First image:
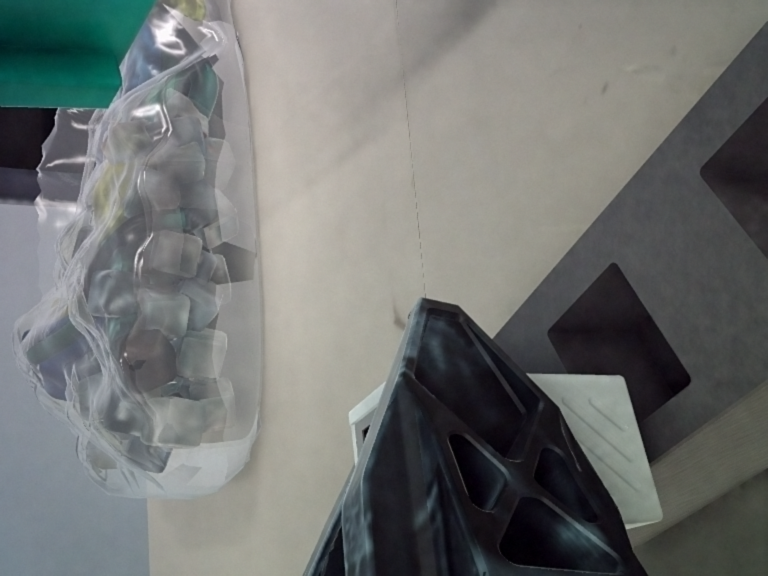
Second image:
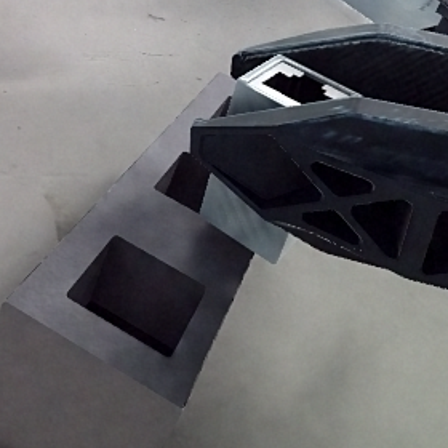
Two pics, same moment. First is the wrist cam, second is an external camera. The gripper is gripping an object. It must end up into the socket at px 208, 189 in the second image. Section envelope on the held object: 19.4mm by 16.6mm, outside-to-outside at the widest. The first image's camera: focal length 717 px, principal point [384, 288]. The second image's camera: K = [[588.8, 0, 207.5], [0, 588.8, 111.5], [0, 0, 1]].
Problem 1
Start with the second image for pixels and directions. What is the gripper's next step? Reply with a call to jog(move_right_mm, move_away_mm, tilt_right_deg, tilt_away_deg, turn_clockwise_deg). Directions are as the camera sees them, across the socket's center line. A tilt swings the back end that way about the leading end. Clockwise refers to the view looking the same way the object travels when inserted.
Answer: jog(-12.5, 7.5, 7, 3, -13)
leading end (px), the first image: [605, 459]
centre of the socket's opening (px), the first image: [611, 354]
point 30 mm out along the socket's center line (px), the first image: [444, 364]
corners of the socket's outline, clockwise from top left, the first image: [614, 259], [693, 381], [608, 448], [545, 332]
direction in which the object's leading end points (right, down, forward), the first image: [0.91, 0.06, 0.41]
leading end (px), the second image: [254, 221]
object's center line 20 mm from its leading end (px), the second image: [280, 149]
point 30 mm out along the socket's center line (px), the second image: [256, 85]
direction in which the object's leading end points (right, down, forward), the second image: [-0.21, 0.81, 0.54]
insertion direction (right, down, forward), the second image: [-0.33, 0.79, 0.52]
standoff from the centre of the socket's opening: 4.0 mm
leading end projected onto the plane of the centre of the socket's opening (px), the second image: [247, 234]
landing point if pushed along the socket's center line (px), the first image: [624, 455]
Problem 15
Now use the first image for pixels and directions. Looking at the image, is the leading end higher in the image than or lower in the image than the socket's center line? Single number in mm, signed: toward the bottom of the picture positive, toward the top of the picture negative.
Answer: 14.6
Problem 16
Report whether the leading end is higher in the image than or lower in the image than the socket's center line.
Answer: lower
